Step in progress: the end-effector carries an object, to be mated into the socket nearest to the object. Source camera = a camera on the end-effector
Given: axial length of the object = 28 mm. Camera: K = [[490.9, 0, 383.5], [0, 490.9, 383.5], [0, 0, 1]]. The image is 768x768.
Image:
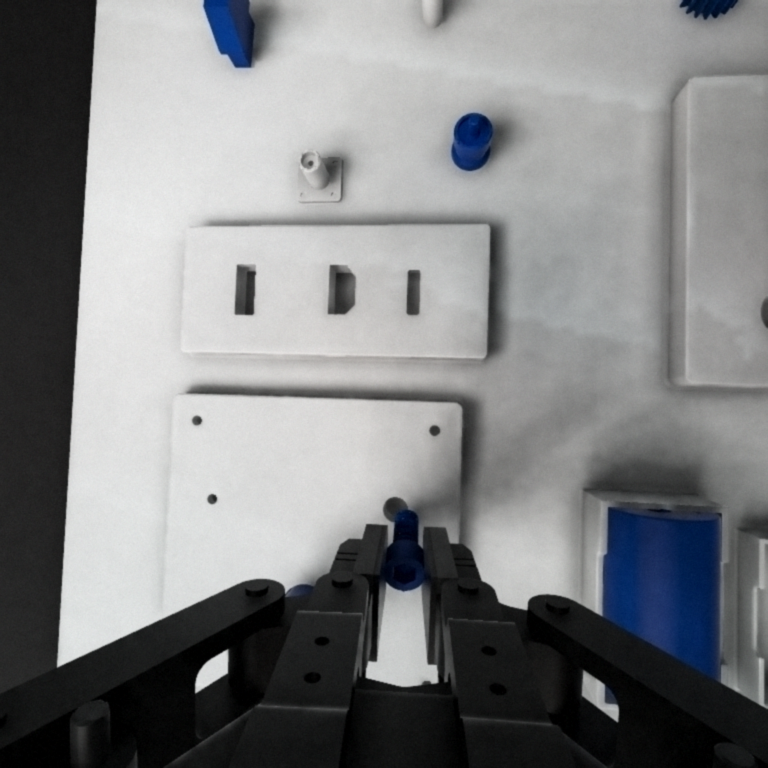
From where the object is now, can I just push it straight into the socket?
Not yet. Swing the object's tail end 21 degrees up in the image, pivoting on its leading end. Move the object 4.4 mm left and 1.9 mm up in the image. Then guide it straight in.
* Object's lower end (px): (406, 518)
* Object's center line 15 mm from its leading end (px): (405, 546)
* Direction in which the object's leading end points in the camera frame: [0.07, -0.32, 0.94]
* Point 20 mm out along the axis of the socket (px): (390, 522)
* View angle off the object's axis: 34 degrees

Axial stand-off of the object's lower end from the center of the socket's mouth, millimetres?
Hard to tell when looking along the axis: probably 0 to 12 mm. A look from the side would help.
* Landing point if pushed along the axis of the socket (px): (407, 515)
